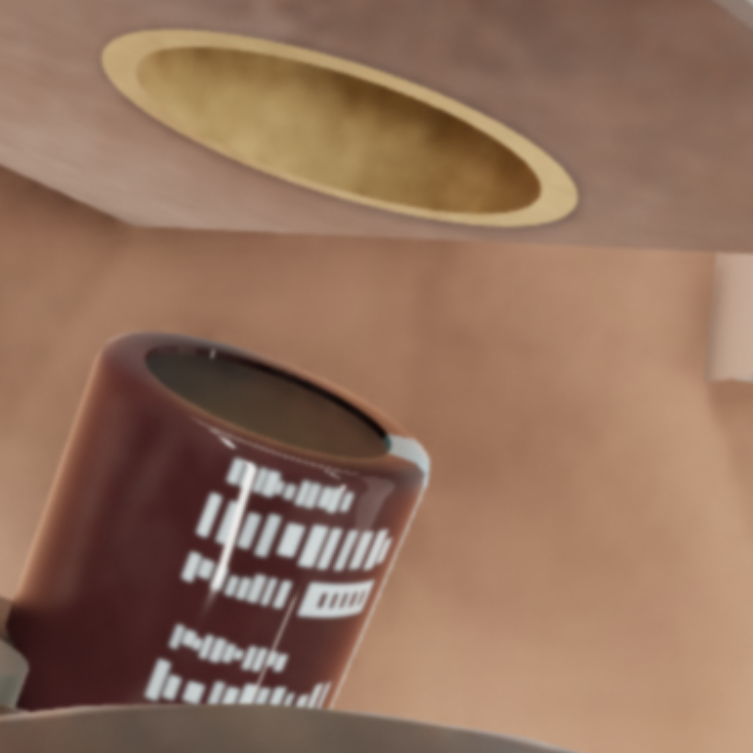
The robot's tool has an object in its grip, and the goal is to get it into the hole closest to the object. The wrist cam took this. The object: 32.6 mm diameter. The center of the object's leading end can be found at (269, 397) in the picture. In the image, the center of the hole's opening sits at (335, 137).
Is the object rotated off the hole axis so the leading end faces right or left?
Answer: Right
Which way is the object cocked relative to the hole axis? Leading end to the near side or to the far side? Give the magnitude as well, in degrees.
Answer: Near side, 21°
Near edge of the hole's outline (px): (353, 75)
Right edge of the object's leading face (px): (434, 458)
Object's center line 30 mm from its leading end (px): (163, 673)
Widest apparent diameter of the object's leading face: 351 px
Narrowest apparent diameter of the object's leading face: 91 px
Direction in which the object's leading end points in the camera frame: [0.32, -0.89, -0.33]
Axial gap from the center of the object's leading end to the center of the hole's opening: 24.4 mm
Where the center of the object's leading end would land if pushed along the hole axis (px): (351, 148)
